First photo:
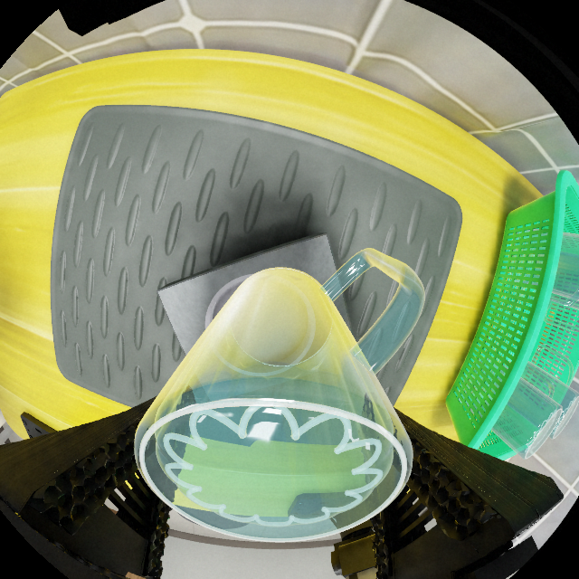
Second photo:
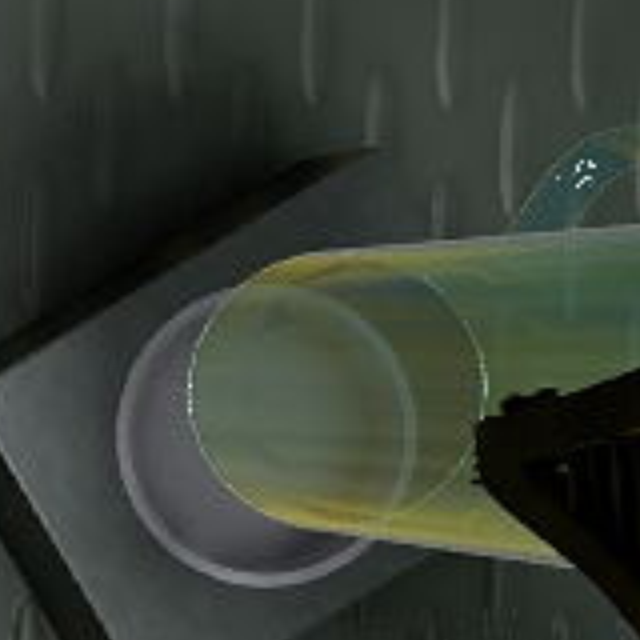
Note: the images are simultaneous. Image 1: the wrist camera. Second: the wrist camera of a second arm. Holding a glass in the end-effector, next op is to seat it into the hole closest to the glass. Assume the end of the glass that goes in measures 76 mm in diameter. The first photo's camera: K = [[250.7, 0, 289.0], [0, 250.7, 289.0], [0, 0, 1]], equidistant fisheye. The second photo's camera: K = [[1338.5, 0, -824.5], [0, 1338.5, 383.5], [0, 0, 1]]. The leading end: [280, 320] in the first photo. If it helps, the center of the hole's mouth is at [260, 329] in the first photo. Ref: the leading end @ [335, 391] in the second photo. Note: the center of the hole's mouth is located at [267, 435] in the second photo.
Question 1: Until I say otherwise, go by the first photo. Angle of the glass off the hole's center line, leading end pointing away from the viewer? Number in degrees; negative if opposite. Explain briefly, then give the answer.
If it were straight, the glass would be seen about 21° from end-on
It's seen about 20° from end-on
Its rear end leans 21 - 20 = 1° toward the viewer, so its leading end points away from the viewer
So: 1
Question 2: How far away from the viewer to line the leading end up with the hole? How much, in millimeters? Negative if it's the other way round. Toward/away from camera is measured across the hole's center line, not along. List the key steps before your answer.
The first photo: leading end at [280, 320], hole at [260, 329]
The second photo: leading end at [335, 391], hole at [267, 435]
Let g be the gap along the axis, d the offset away from the first photo's camera, and s the offset to the right in the first photo
s ≈ 15.5 mm
In the first photo it looks -6.0 mm out along the axis: 0.37 g + 0.92 d - 0.1 s = -6.0
In the second photo it looks 13.7 mm out along the axis: 0.64 g + 0.28 d + 0.72 s = 13.7
Solving: g = 7.4 mm, d = -7.8 mm
So: 7.8
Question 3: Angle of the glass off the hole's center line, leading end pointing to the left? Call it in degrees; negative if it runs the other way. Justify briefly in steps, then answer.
Leading end at [280, 320]
50 mm back along its center line: [278, 352]
If it were straight, that would be at [288, 353]
The difference has a component of 9.5 px to the left
At about 1.91 px/mm, that's 9.5 / 1.91 = 5.0 mm
Its rear end leans asin(5.0 / 50) = 6° that way, so its leading end points to the right
So: -6
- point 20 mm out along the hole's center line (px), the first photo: [260, 340]
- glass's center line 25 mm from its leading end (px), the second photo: [411, 393]
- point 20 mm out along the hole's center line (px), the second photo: [330, 438]
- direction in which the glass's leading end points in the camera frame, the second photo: [0.09, -0.02, 1.00]
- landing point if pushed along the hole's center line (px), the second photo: [311, 390]
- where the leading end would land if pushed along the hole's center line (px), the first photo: [280, 317]
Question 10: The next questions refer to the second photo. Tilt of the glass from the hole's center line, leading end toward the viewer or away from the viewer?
away
